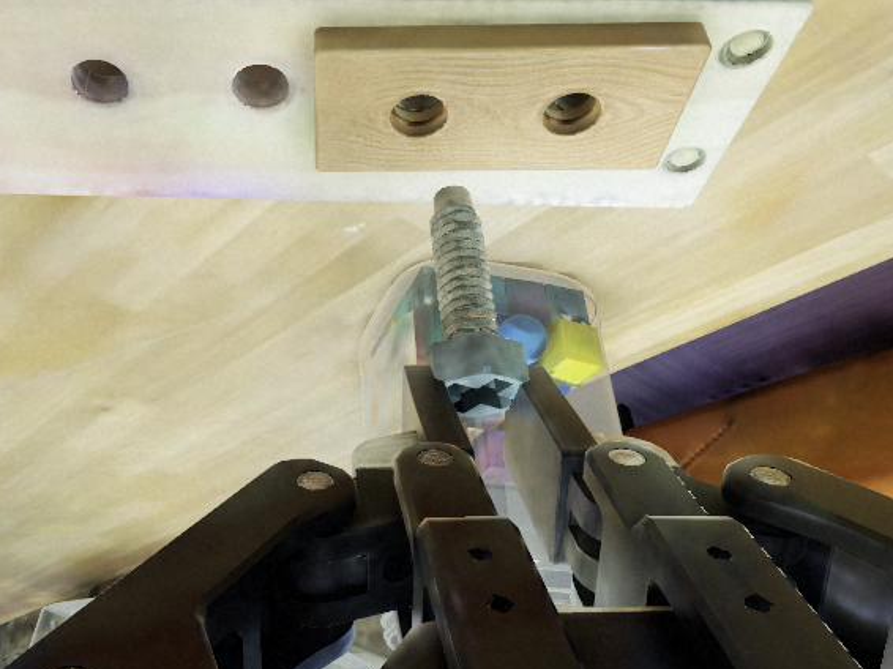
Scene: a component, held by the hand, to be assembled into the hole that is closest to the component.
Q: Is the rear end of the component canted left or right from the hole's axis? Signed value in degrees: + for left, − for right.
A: -1

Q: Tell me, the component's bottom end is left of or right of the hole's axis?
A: Right

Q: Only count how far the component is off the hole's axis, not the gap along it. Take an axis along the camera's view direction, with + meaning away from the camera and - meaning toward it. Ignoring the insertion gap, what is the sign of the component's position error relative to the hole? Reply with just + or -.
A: +

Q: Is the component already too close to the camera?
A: No

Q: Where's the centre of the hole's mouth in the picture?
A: (418, 116)

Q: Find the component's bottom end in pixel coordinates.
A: (451, 195)

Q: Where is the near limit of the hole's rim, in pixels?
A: (416, 95)

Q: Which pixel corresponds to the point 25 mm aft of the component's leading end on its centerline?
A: (463, 286)

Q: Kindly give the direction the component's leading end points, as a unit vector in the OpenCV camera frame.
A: [0.00, -0.84, 0.55]

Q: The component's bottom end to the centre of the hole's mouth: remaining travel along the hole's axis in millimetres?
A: 23.3 mm

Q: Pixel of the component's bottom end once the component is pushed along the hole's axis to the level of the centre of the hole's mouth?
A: (443, 123)

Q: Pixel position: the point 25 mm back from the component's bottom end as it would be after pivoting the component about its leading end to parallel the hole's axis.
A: (461, 285)
